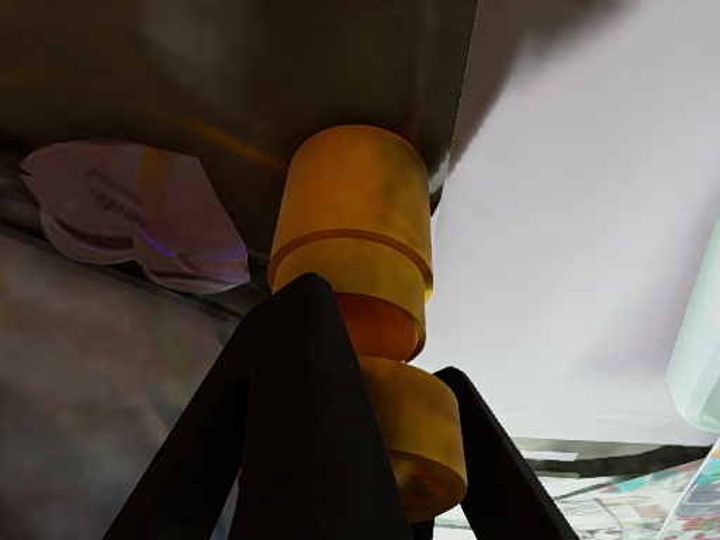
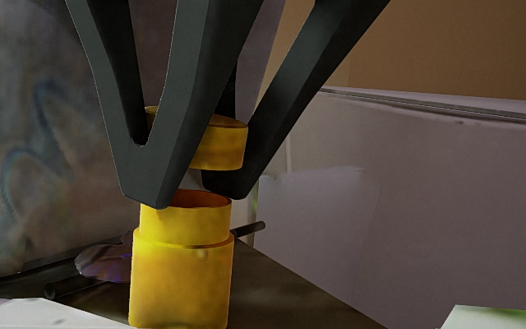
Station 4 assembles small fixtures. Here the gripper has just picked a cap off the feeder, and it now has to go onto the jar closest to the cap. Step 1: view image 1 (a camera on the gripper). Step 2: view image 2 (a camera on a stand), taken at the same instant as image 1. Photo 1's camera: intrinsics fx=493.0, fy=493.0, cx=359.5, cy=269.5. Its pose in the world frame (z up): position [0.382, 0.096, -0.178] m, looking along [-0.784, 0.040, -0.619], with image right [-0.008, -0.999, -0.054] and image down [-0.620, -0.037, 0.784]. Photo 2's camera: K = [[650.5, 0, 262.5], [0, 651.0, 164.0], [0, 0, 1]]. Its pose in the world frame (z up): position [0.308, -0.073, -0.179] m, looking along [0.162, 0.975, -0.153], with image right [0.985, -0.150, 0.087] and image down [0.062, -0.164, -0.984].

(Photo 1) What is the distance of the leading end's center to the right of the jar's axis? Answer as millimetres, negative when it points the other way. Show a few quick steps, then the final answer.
Leading end at [354, 412], jar at [345, 338]
Gap along the axis ≈ 11.5 mm
Pushed straight on, it lands at [358, 340]
Its miss has a component of 13.5 px to the right
Scale that way ≈ 6.53 px/mm
Offset = 13.5 / 6.53 = 2.1 mm
So: 2.1
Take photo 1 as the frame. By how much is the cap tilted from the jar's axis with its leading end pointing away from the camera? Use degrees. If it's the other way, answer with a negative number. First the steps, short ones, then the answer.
Leading end at [354, 412]
10 mm back along its center line: [351, 486]
If it were straight, that would be at [349, 488]
The difference has a component of 1.8 px nearer to the camera
At about 2.16 px/mm, that's 1.8 / 2.16 = 0.8 mm
Its rear end leans asin(0.8 / 10) = 5° that way, so its leading end points further from the camera
So: 5
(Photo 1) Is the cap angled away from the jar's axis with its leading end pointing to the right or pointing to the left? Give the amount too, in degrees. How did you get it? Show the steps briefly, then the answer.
Leading end at [354, 412]
10 mm back along its center line: [351, 486]
If it were straight, that would be at [349, 488]
The difference has a component of 2.3 px to the right
At about 7.96 px/mm, that's 2.3 / 7.96 = 0.3 mm
Its rear end leans asin(0.3 / 10) = 2° that way, so its leading end points to the left
So: left, 2°
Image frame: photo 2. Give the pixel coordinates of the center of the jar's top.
[187, 197]
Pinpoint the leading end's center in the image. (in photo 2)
[189, 157]
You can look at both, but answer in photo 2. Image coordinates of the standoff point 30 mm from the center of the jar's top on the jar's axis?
[194, 87]
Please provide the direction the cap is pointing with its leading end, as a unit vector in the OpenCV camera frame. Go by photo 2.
[-0.17, 0.97, 0.17]
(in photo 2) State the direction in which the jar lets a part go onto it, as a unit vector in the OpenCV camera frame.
[-0.09, 0.98, 0.15]
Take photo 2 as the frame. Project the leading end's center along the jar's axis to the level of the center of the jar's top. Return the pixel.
[186, 199]
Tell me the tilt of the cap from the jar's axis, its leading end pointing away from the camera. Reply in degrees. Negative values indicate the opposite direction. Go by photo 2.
2
